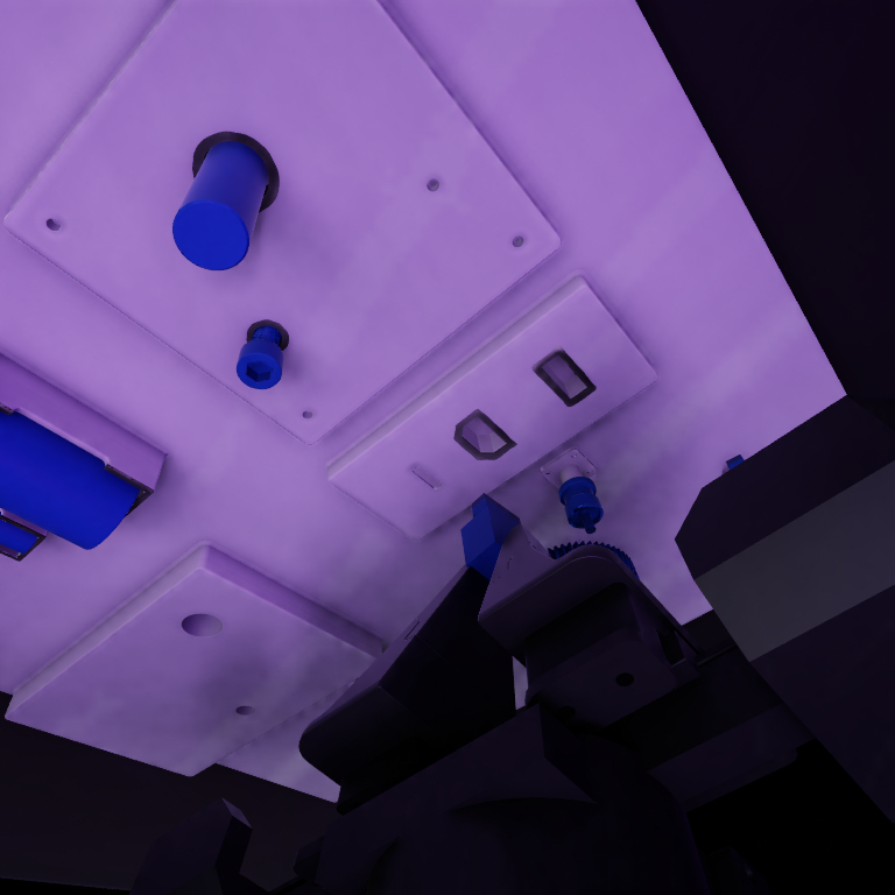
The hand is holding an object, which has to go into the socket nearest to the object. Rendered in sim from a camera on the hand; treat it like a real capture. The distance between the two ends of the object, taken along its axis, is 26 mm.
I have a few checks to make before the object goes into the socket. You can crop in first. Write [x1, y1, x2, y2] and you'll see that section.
[390, 370, 590, 570]
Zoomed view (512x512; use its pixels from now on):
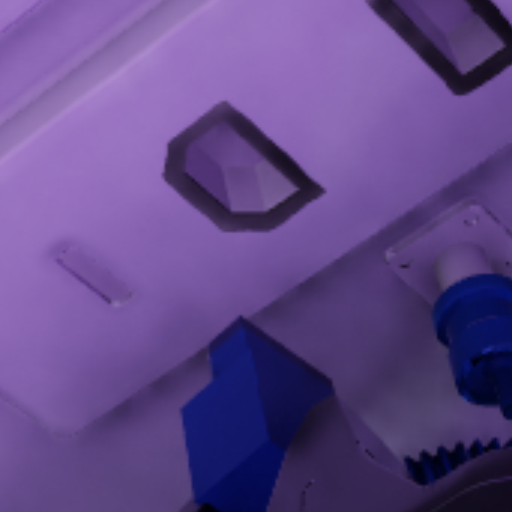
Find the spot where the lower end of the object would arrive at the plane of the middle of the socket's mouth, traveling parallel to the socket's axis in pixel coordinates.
[224, 187]
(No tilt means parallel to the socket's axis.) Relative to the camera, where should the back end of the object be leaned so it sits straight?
Away from the camera
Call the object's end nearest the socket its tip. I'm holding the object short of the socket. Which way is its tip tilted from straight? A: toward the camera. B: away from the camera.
B
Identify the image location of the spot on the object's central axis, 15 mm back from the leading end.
[282, 446]
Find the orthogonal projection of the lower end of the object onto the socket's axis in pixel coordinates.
[278, 355]
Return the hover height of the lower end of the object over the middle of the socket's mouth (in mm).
36.0 mm
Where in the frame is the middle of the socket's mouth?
[235, 176]
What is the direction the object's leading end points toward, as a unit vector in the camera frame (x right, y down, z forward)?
[-0.08, -0.56, 0.83]
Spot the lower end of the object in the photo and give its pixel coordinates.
[265, 367]
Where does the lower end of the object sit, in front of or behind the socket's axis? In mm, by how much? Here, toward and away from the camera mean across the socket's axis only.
Behind, 1.6 mm
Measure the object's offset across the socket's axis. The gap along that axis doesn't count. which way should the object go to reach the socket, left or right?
right
